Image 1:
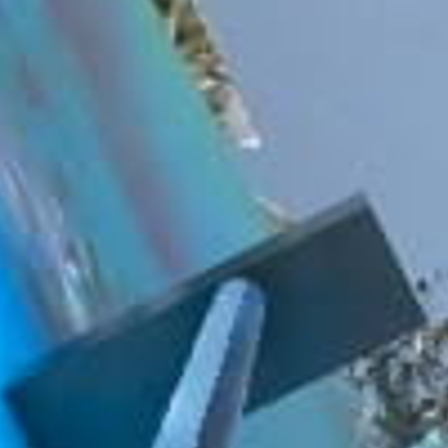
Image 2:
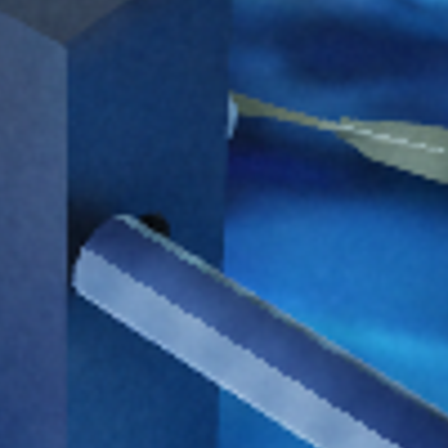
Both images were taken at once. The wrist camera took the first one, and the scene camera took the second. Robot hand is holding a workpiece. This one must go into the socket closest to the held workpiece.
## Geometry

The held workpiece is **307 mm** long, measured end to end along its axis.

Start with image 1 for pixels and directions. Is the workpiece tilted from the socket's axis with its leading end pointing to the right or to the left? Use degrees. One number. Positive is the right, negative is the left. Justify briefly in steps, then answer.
Leading end at [240, 303]
50 mm back along its center line: [219, 367]
If it were straight, that would be at [231, 363]
The difference has a component of 11.4 px to the left
At about 5.88 px/mm, that's 11.4 / 5.88 = 1.9 mm
Its tail end leans asin(1.9 / 50) = 2° that way, so its leading end points to the right
Answer: 2
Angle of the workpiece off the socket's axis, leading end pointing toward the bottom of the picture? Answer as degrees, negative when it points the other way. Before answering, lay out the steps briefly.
Leading end at [240, 303]
50 mm back along its center line: [219, 367]
If it were straight, that would be at [231, 363]
The difference has a component of 3.5 px toward the bottom of the picture
At about 5.69 px/mm, that's 3.5 / 5.69 = 0.6 mm
Its tail end leans asin(0.6 / 50) = 1° that way, so its leading end points toward the top of the picture
Answer: -1
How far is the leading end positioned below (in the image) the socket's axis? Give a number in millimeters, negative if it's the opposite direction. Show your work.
Leading end at [240, 303], socket at [230, 337]
Gap along the axis ≈ 0.5 mm
Pushed straight in, it lands at [240, 302]
Its miss has a component of 35.3 px toward the top of the picture
Scale that way ≈ 4.72 px/mm
Offset = 35.3 / 4.72 = 7.5 mm
Answer: -7.5
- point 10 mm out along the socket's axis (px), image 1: [229, 349]
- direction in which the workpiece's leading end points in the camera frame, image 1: [0.07, -0.22, 0.97]
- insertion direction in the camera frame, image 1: [0.03, -0.21, 0.98]
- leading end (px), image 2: [104, 254]
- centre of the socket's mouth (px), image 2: [133, 262]
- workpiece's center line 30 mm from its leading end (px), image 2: [309, 384]
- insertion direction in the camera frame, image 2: [-0.77, -0.41, 0.49]
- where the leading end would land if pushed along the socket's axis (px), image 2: [100, 252]
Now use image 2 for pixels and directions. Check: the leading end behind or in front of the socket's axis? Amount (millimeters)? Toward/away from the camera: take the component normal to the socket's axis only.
in front, 7.7 mm
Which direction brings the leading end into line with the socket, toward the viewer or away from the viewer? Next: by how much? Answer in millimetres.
away, 7.7 mm
